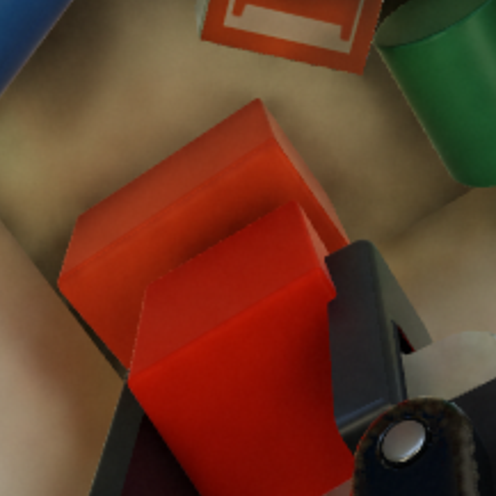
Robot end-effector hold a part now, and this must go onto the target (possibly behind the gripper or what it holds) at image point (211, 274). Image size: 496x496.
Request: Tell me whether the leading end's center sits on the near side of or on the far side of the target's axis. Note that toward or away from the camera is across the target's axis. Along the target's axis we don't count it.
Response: Far side

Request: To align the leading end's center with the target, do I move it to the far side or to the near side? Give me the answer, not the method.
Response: Near side

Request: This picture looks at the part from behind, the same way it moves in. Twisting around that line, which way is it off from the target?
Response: Clockwise.

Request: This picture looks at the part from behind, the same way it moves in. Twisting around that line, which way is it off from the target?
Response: Clockwise.

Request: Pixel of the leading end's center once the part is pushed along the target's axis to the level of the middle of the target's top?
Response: (256, 282)

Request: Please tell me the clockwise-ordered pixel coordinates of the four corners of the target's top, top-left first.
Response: (54, 287), (276, 140), (360, 261), (150, 400)

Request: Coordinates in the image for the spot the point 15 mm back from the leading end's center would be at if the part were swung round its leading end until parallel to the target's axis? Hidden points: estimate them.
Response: (272, 364)

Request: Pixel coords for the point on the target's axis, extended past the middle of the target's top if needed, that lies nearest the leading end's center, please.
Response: (213, 299)

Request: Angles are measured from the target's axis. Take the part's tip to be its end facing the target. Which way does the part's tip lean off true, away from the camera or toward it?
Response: Away

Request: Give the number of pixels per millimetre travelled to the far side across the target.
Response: 5.0

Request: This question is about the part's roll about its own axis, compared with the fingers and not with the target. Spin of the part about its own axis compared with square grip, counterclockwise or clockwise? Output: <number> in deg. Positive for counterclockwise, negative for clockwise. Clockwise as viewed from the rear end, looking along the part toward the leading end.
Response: -1

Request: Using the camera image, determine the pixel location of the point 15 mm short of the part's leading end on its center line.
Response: (269, 355)
